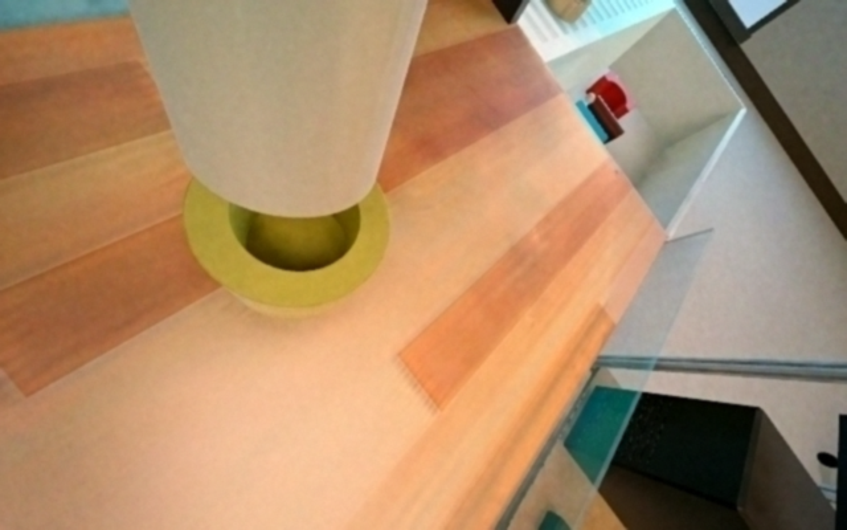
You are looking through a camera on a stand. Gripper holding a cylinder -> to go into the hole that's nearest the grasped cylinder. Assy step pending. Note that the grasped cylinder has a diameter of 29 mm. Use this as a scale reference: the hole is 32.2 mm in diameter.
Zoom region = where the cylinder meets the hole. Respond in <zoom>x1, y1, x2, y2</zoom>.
<zoom>10, 0, 430, 420</zoom>
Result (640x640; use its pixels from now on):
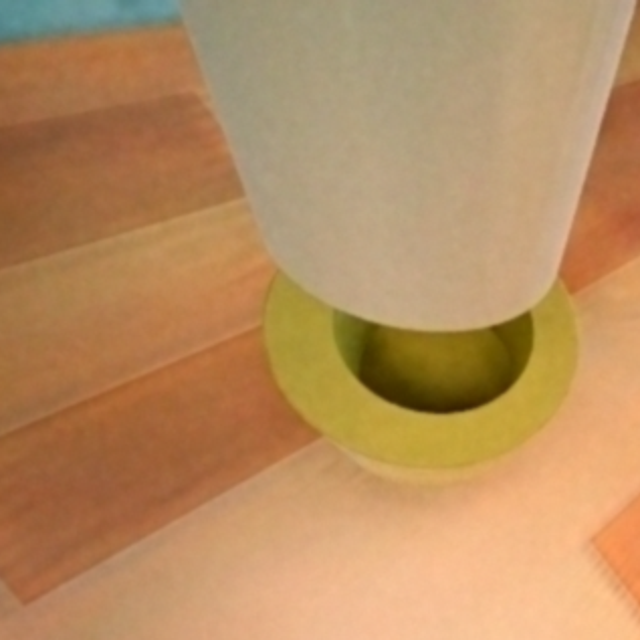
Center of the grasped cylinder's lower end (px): (427, 232)
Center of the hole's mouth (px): (441, 324)
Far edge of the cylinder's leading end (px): (428, 156)
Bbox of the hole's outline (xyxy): [332, 242, 533, 413]
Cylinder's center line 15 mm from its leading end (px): (426, 83)
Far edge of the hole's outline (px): (440, 243)
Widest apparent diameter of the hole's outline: 203 px
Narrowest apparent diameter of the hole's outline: 169 px
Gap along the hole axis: 30.6 mm
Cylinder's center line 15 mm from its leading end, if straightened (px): (424, 119)
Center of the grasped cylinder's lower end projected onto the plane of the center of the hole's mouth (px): (431, 338)
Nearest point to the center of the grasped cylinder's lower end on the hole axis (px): (443, 213)
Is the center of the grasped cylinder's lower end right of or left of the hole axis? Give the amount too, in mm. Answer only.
Left, 1.6 mm
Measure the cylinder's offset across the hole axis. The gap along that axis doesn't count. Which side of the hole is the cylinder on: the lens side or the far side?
the lens side
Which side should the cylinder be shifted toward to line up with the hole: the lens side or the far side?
the far side
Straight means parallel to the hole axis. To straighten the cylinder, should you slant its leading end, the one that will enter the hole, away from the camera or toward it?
away
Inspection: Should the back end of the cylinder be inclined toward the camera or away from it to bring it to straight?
The back end should be inclined 17° toward the camera.
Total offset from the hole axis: 3.2 mm
